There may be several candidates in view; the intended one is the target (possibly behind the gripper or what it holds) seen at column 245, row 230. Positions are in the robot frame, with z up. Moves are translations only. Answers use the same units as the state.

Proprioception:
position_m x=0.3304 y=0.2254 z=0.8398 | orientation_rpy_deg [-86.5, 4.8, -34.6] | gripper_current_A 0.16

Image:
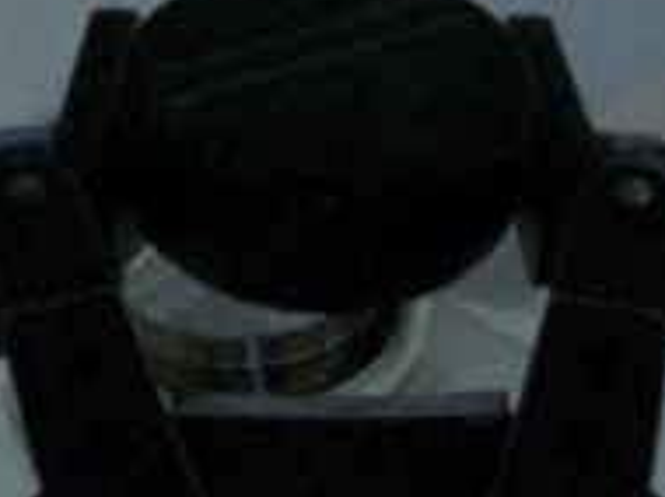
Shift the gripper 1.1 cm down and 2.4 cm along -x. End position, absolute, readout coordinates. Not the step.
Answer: x=0.3064 y=0.2254 z=0.8288

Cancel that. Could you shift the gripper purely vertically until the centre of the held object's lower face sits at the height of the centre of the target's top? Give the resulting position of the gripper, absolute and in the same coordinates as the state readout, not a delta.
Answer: x=0.3304 y=0.2254 z=0.8253
